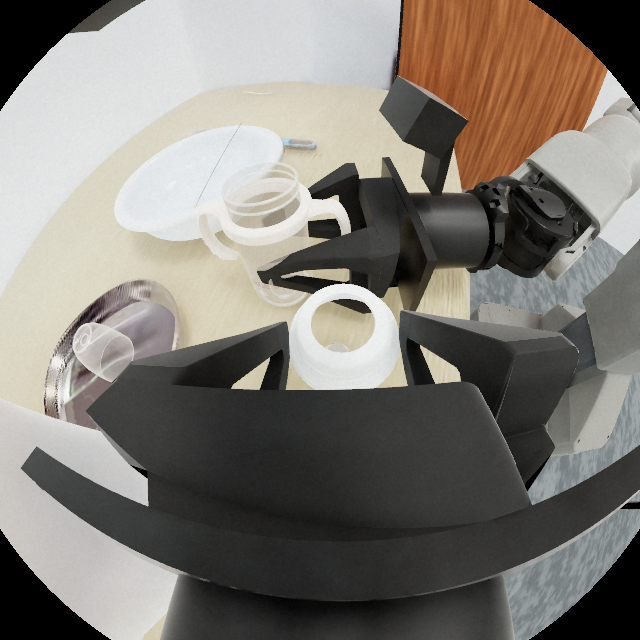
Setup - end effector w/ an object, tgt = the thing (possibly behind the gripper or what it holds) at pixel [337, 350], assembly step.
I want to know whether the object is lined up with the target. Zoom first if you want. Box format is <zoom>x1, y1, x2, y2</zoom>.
<zoom>240, 260, 410, 430</zoom>
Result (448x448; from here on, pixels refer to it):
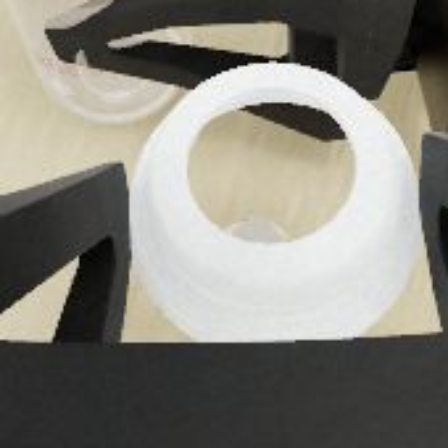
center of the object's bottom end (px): (274, 216)
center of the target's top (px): (255, 238)
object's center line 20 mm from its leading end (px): (271, 171)
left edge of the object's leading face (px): (133, 204)
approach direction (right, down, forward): [0.03, 0.44, 0.90]
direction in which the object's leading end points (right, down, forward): [0.11, 0.42, 0.90]
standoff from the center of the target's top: 16 mm
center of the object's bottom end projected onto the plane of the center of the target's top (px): (270, 246)
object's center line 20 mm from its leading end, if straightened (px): (281, 168)

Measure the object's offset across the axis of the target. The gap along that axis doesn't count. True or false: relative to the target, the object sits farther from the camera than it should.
False

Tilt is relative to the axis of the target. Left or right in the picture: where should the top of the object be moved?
Right

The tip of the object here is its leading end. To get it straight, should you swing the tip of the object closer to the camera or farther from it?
closer
